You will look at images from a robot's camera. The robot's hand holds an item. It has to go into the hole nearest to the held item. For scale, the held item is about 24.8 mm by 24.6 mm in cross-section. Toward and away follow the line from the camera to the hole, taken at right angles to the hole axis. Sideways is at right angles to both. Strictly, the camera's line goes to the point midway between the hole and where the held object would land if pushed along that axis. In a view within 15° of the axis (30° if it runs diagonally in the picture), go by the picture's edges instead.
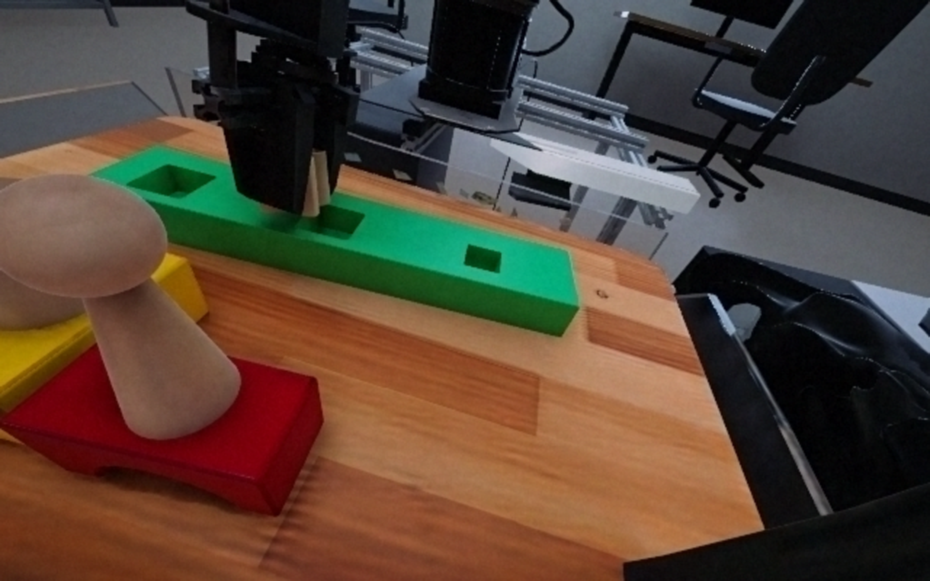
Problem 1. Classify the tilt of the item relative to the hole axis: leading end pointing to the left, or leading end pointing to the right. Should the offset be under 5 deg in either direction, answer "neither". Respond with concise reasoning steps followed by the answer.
Leading end at (297, 206)
10 mm back along its center line: (294, 185)
If it were straight, that would be at (295, 187)
The difference has a component of 0.2 px to the left
At about 2.4 px/mm, that's 0.2 / 2.4 = 0.1 mm
Its top leans asin(0.1 / 10) = 1° that way, so its leading end points to the right
So: neither

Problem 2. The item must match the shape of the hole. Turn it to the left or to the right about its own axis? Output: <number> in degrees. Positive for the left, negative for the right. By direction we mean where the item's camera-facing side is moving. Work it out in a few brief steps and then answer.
Across its leading end, its midline runs from (270, 203) to (324, 209)
Matched to the hole, that would run from (272, 202) to (323, 210)
So it's rolled about 8° to the right
So: 8

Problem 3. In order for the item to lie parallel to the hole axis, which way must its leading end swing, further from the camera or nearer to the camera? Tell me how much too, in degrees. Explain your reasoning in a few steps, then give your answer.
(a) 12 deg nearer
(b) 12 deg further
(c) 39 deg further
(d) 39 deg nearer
Leading end at (297, 206)
10 mm back along its center line: (294, 185)
If it were straight, that would be at (295, 187)
The difference has a component of 2.2 px further from the camera
At about 1.06 px/mm, that's 2.2 / 1.06 = 2.1 mm
Its top leans asin(2.1 / 10) = 12° that way, so its leading end points nearer to the camera
So: b

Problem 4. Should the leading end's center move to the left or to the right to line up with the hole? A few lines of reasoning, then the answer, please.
Leading end at (297, 206), hole at (331, 220)
Gap along the axis ≈ 4.9 mm
Pushed straight in, it lands at (298, 215)
Its miss has a component of 32.2 px to the left
Scale that way ≈ 2.2 px/mm
Offset = 32.2 / 2.2 = 14.6 mm
So: right

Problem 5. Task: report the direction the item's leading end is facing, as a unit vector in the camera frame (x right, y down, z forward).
[-0.13, 0.84, 0.52]

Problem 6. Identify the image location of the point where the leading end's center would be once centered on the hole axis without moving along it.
(331, 211)
